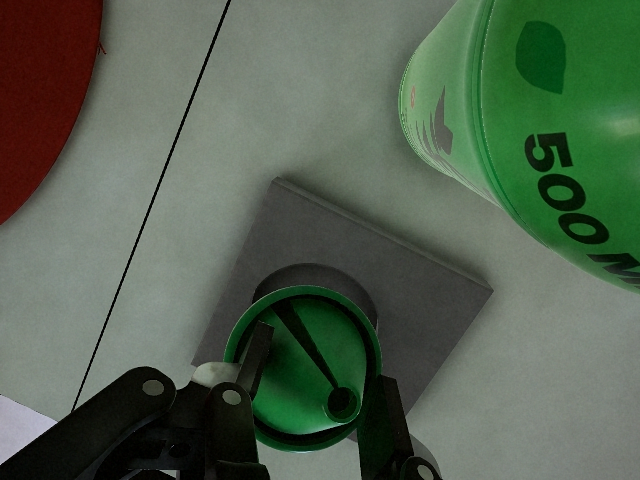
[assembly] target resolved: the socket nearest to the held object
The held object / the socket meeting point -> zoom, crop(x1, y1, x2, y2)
crop(160, 170, 470, 480)
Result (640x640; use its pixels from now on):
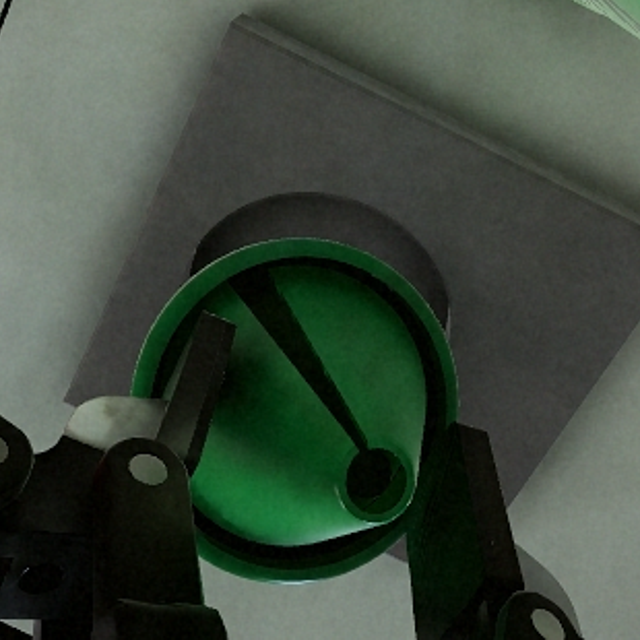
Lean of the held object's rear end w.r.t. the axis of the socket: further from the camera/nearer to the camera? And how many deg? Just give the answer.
29° nearer
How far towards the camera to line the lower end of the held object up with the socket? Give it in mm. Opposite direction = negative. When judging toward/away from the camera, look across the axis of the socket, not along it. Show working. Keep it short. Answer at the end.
Leading end at [294, 399], socket at [312, 320]
Gap along the axis ≈ 35.2 mm
Pushed straight in, it lands at [313, 319]
Its miss has a component of 1.3 px nearer to the camera
Scale that way ≈ 3.41 px/mm
Offset = 1.3 / 3.41 = 0.4 mm
Final answer: -0.4
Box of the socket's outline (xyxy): [178, 192, 450, 436]
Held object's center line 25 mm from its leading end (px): [316, 421]
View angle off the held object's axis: 13°
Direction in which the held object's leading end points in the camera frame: [-0.21, 0.14, 0.97]
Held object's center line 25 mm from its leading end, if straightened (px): [275, 477]
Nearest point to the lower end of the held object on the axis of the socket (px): [292, 400]
